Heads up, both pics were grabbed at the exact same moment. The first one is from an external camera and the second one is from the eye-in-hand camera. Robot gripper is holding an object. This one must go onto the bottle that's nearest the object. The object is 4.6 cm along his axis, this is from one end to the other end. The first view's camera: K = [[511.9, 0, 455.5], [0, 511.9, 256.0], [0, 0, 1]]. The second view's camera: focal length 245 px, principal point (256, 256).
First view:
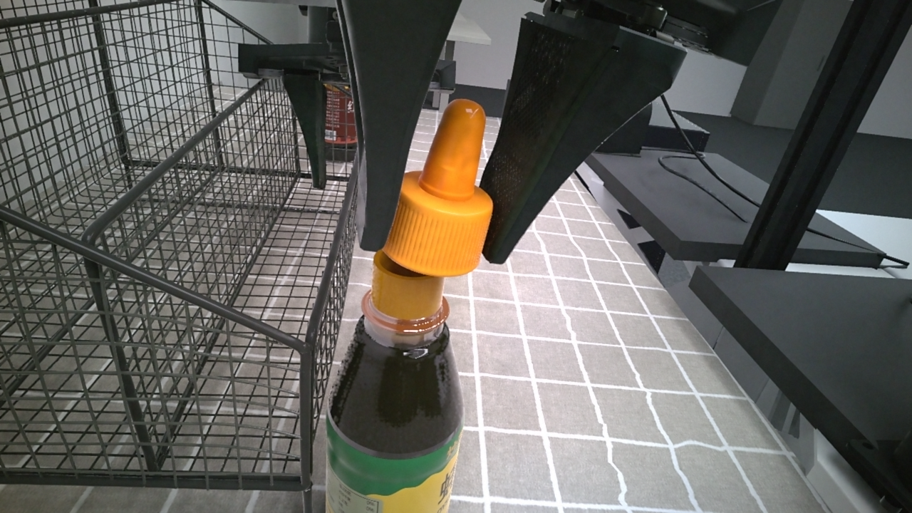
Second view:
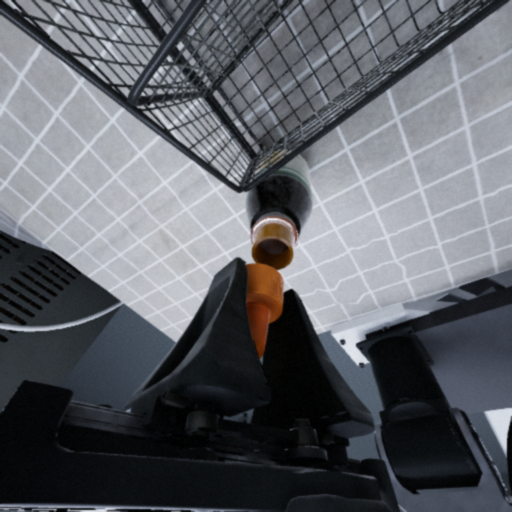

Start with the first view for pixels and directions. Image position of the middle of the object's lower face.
(429, 248)

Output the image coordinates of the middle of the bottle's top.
(410, 260)

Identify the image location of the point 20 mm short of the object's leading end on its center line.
(445, 189)

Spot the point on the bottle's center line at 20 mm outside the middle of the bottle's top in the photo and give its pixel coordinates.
(415, 207)

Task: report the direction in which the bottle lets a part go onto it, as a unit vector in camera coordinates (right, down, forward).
[-0.13, 0.87, 0.48]

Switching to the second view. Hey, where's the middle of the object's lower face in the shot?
(256, 282)

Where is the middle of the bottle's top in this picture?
(272, 254)

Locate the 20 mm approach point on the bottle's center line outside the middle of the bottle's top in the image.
(269, 275)

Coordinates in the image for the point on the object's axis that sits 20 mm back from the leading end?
(254, 310)

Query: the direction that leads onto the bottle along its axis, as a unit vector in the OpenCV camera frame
[0.13, -0.58, 0.80]

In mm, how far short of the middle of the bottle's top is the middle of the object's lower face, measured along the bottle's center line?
12.5 mm

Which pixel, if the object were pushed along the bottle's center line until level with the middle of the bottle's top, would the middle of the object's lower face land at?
(259, 268)

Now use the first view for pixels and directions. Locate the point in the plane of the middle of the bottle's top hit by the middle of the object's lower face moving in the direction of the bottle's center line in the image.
(425, 282)

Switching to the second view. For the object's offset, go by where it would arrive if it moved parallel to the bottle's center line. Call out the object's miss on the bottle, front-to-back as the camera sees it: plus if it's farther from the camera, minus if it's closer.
+13.0 mm

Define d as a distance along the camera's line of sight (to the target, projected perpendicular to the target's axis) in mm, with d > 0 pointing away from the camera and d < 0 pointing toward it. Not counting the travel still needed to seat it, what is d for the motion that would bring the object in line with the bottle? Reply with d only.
-13.0
